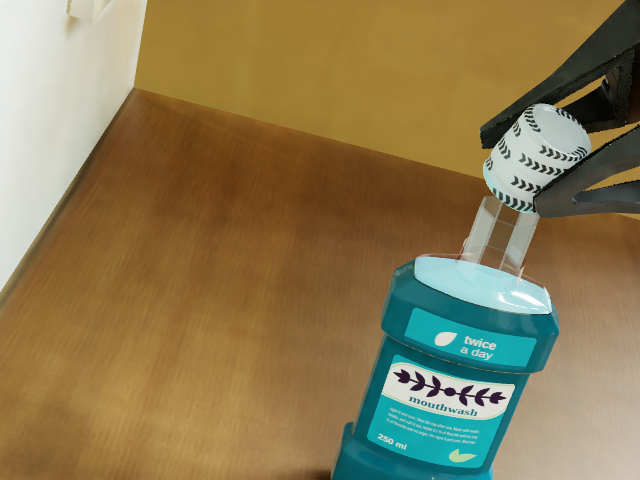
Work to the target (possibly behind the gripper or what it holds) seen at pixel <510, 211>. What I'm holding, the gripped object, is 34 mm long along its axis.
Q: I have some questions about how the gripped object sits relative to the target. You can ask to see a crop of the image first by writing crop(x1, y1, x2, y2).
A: crop(430, 100, 610, 280)
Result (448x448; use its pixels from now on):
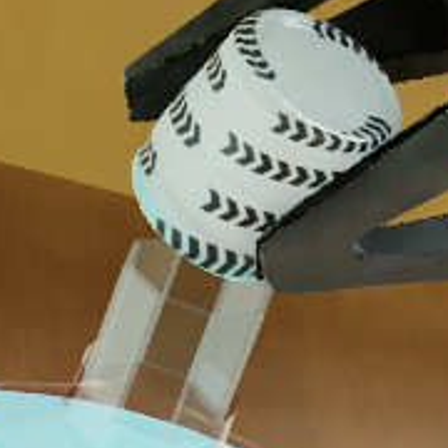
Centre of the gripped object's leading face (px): [213, 212]
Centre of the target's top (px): [199, 277]
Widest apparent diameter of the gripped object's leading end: 194 px
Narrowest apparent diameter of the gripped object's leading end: 112 px
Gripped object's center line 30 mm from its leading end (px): [309, 91]
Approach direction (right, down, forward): [-0.23, 0.83, 0.51]
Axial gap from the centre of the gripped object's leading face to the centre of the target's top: 11 mm
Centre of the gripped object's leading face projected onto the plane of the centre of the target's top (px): [193, 265]
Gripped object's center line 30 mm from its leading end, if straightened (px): [272, 54]

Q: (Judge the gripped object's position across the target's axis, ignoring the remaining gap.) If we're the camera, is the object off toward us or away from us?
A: away from us

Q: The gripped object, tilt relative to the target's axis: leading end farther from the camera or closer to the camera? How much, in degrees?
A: Farther, 11 degrees

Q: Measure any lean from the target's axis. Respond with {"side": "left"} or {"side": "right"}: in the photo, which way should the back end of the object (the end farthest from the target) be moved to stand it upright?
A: {"side": "left"}

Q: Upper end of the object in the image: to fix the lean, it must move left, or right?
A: left
